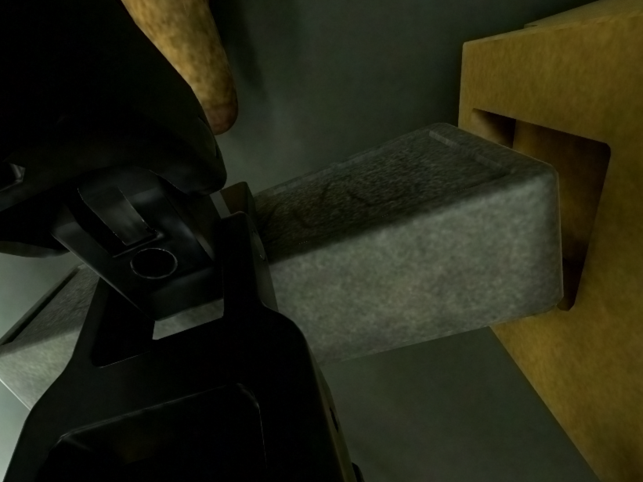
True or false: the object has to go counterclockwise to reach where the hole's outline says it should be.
True.

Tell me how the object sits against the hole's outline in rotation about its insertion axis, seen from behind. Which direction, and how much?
Clockwise, 2 degrees

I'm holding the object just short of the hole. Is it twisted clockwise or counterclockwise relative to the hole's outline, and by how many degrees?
Clockwise, 2 degrees.

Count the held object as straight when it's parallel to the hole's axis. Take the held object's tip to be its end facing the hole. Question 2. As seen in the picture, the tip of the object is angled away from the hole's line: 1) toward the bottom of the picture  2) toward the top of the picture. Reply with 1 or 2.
2

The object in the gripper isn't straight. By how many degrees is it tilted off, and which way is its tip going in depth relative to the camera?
2°, tip toward the camera

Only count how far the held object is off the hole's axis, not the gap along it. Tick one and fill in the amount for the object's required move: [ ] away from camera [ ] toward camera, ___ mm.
Away from camera, 6 mm
